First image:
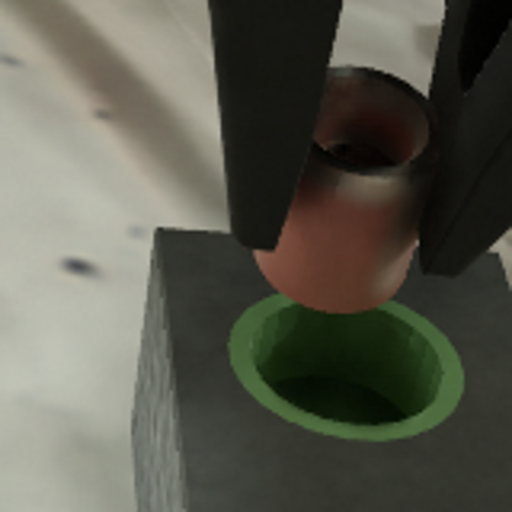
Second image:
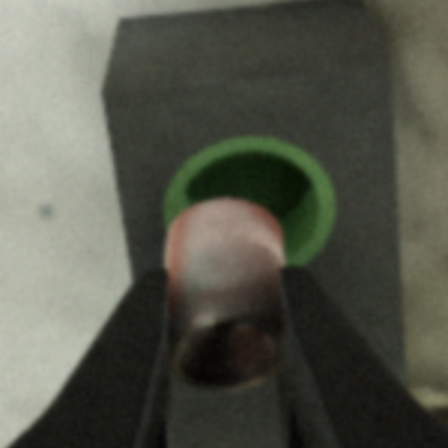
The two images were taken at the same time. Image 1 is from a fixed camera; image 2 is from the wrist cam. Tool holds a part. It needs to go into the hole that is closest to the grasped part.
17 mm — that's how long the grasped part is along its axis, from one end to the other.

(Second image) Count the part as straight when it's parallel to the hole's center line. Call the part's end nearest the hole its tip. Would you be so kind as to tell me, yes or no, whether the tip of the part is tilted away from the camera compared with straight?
No
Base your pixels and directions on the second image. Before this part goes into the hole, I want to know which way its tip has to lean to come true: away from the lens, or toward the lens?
Away from the lens
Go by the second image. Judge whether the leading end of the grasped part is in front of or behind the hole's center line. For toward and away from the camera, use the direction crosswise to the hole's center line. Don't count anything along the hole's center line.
In front
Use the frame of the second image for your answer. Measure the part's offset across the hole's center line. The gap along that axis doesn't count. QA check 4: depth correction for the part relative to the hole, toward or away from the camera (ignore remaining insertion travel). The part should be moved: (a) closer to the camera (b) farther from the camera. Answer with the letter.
b
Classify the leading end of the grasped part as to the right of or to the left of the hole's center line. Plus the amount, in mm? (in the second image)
Left, 3 mm
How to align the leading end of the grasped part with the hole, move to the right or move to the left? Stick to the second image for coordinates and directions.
Right
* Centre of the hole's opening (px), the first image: (347, 359)
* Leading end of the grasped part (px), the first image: (330, 253)
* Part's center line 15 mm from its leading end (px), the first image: (364, 134)
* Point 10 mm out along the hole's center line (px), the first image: (368, 276)
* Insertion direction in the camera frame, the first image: [-0.22, 0.68, 0.70]
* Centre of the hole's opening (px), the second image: (249, 211)
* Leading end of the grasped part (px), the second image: (224, 240)
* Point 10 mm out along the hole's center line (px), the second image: (252, 254)
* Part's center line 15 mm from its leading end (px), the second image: (228, 341)
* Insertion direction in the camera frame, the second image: [0.00, -0.35, 0.94]
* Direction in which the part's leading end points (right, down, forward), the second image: [-0.01, -0.54, 0.84]
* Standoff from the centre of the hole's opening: 10 mm
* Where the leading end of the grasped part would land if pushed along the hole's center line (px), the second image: (223, 197)
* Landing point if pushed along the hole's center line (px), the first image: (311, 340)
